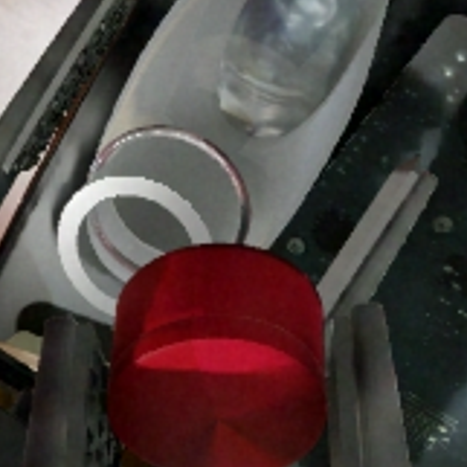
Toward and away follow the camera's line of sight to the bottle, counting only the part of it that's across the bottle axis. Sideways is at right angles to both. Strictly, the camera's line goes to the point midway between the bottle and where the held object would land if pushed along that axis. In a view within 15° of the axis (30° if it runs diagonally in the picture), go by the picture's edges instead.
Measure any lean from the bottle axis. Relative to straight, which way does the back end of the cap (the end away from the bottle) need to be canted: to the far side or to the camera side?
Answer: Camera side

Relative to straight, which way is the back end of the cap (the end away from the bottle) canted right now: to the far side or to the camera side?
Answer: Far side

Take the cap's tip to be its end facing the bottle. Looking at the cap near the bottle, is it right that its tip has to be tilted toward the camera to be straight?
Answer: No

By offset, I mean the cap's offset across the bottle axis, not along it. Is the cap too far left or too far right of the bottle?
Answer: right

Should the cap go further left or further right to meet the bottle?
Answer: left

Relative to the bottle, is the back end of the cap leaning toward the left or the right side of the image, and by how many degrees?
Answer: Toward the right side, 17 degrees

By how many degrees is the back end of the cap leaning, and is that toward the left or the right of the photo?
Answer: 17°, toward the right.

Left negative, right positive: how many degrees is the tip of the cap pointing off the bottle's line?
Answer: -17°
